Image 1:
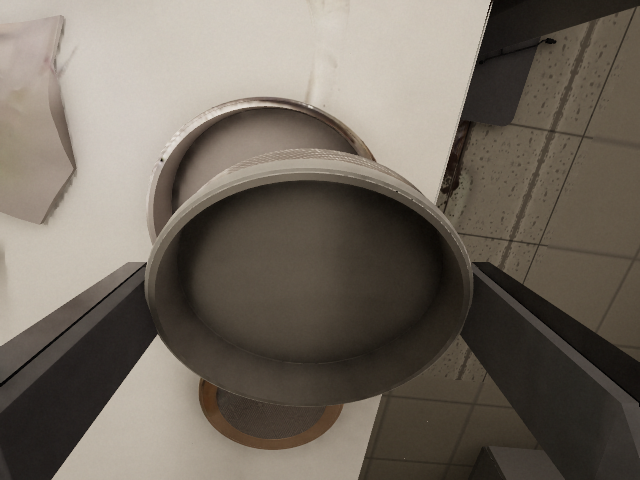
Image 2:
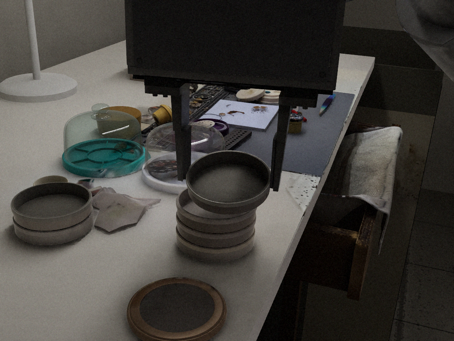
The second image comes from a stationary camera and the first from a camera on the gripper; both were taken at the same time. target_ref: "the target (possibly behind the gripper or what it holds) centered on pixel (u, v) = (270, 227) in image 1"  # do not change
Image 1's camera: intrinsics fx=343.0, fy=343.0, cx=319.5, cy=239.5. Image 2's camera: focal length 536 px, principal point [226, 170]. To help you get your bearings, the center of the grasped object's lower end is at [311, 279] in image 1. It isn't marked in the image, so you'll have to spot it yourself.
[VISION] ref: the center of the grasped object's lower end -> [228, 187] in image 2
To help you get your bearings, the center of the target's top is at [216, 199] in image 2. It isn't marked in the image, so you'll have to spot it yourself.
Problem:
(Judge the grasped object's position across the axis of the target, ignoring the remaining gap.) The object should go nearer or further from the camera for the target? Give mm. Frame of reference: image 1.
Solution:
Nearer, 6.2 mm.
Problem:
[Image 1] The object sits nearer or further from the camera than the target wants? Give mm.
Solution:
Further, 6.2 mm.
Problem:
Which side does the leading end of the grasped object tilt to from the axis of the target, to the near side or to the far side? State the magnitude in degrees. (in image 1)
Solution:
13° to the near side
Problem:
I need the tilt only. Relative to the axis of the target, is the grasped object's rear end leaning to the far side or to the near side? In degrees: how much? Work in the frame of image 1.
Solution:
13° to the far side
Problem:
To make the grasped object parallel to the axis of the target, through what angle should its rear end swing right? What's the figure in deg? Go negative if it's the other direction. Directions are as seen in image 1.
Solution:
-1
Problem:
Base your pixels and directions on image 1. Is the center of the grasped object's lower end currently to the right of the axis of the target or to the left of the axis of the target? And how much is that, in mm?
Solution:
12.2 mm right
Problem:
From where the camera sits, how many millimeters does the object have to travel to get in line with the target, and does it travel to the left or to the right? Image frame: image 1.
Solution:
12.2 mm, to the left
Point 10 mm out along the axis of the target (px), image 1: [266, 240]
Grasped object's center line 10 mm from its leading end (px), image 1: [311, 308]
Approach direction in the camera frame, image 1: [-0.04, -0.36, 0.93]
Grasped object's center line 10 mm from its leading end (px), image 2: [228, 177]
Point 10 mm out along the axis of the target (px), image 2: [217, 188]
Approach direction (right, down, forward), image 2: [-0.03, 0.91, 0.42]
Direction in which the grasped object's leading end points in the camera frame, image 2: [0.02, 0.79, 0.61]
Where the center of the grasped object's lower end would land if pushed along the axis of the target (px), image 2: [228, 205]
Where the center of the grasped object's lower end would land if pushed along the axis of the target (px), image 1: [310, 252]
